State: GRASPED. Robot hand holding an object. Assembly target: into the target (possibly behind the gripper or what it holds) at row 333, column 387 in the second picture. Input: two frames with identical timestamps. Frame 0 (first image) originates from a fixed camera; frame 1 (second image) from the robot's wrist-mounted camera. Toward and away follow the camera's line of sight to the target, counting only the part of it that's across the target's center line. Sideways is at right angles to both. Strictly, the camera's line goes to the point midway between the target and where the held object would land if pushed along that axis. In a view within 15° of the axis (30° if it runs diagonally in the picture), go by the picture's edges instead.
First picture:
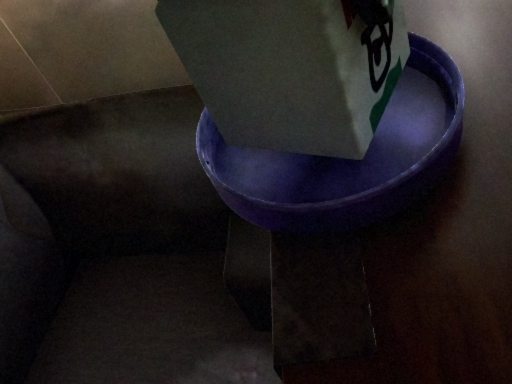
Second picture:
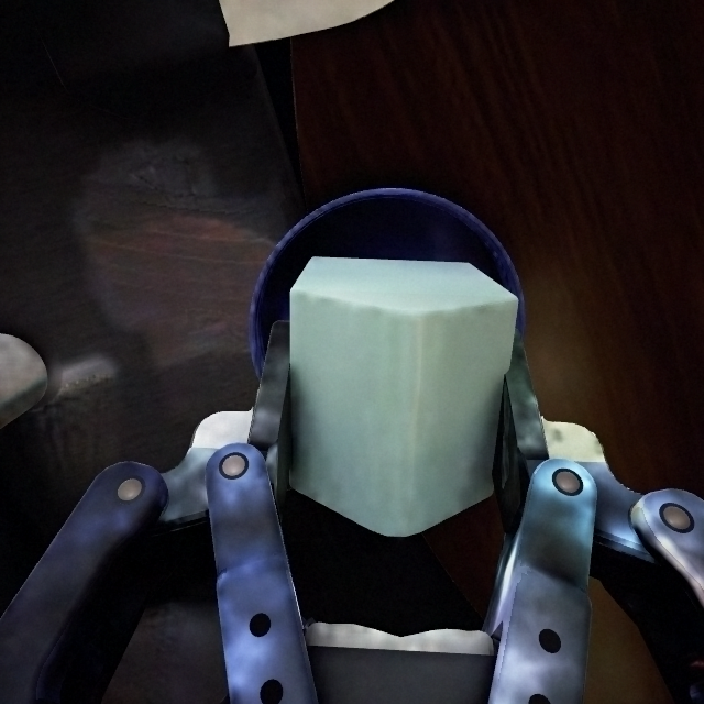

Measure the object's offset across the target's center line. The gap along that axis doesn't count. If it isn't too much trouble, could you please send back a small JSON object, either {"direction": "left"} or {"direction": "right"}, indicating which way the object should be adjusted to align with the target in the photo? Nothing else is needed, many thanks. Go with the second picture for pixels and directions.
{"direction": "right"}
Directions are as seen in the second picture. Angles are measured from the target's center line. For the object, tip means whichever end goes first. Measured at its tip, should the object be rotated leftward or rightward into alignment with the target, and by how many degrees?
Leftward, 3.1°
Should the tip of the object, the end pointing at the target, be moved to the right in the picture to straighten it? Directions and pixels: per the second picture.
No
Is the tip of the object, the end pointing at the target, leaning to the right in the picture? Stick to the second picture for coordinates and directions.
Yes
